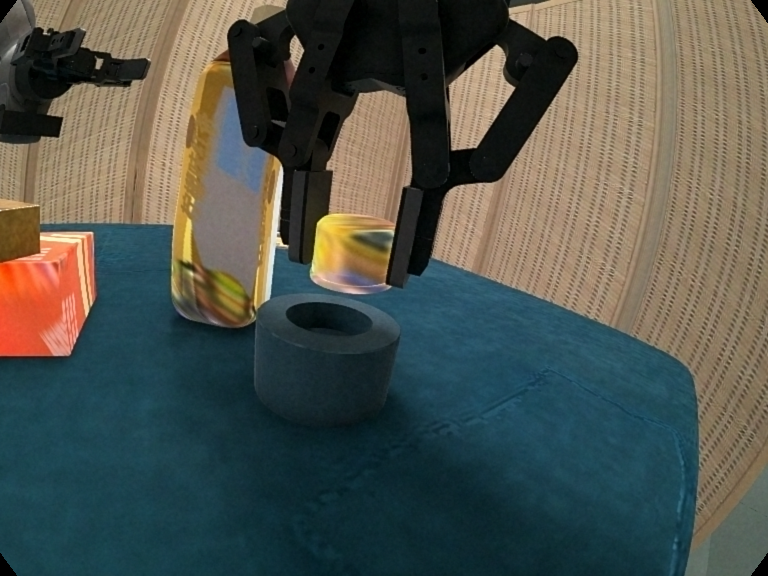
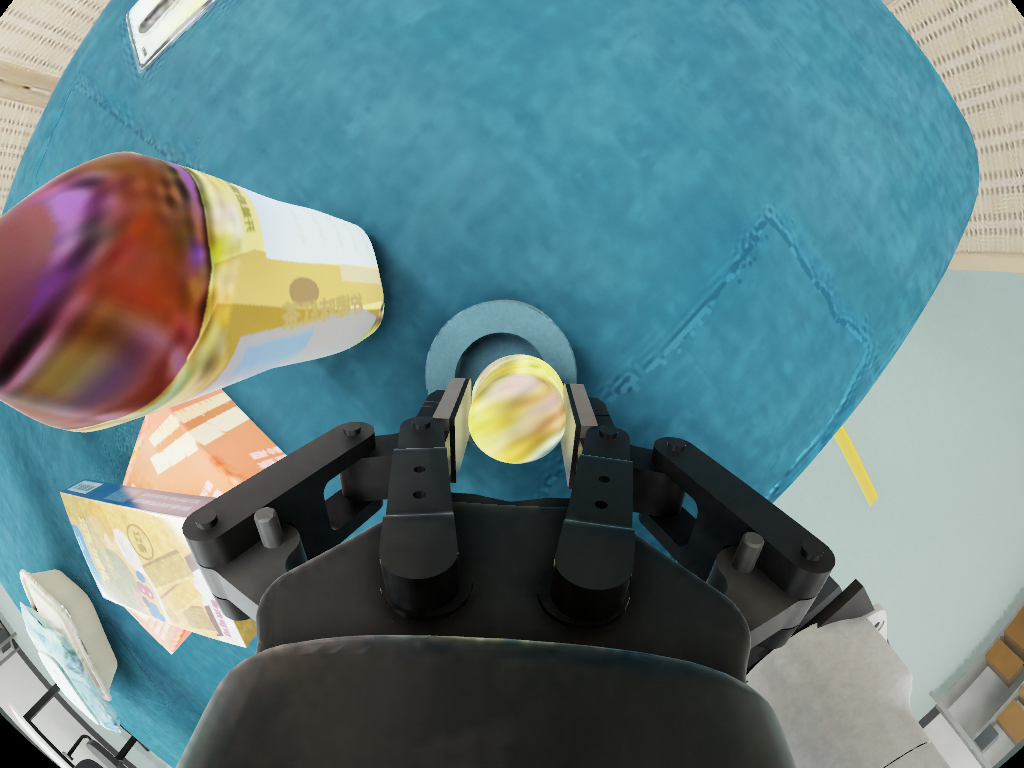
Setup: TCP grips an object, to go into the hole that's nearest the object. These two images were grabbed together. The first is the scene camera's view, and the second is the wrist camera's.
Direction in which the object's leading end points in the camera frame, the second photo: [0.04, -0.36, 0.93]

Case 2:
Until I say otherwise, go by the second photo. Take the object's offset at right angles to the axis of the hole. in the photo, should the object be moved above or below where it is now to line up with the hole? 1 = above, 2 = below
1

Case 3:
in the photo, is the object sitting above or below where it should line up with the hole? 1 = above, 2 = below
2
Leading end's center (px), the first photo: (352,276)
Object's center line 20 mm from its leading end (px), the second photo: (516,420)

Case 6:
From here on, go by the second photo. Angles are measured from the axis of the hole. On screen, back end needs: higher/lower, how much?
Higher, 9°

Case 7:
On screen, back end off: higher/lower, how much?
Lower, 9°
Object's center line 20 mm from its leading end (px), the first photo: (357,230)

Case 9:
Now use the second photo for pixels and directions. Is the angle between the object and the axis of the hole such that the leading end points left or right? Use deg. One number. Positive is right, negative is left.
0
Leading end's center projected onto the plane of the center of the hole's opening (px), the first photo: (344,323)
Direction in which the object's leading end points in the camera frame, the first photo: [-0.15, 0.90, 0.40]
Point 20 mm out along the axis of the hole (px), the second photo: (497,388)
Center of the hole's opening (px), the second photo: (500,378)
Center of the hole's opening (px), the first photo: (329,317)
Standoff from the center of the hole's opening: 21.4 mm
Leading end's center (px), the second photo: (517,397)
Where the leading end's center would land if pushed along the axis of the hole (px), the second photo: (518,385)
